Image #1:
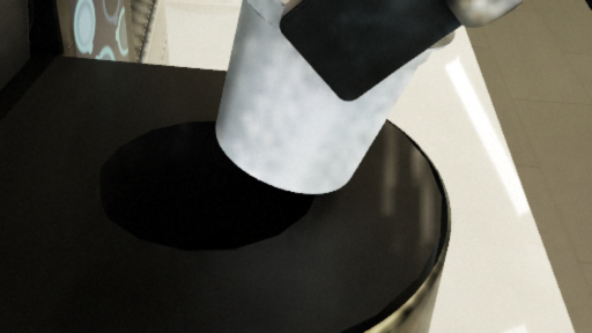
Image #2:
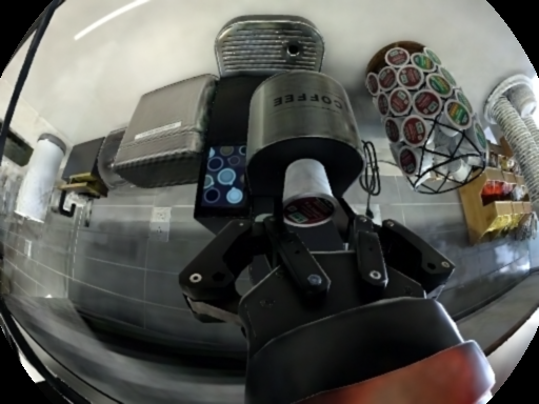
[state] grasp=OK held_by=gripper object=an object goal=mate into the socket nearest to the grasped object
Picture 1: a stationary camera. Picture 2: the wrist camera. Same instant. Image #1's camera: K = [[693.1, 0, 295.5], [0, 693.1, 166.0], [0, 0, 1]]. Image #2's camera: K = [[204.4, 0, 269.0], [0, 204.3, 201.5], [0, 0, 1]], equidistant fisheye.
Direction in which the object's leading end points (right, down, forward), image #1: [-0.32, 0.78, 0.54]
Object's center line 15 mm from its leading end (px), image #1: (301, 102)
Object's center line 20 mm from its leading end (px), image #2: (306, 187)
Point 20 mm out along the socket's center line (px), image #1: (208, 110)
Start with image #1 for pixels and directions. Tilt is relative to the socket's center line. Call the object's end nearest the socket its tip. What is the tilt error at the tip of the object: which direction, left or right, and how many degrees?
Left, 16°
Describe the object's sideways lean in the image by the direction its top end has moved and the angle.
Right, 16°
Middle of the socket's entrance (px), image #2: (304, 173)
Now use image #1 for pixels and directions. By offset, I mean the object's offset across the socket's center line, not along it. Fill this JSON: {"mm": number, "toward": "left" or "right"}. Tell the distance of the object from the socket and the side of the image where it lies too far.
{"mm": 18.4, "toward": "right"}
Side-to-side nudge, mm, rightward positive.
-18.4 mm
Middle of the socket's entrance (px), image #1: (209, 178)
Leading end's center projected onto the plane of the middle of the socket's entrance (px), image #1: (281, 177)
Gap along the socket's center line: 7.8 mm
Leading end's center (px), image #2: (304, 171)
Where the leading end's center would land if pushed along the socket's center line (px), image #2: (304, 164)
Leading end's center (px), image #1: (282, 152)
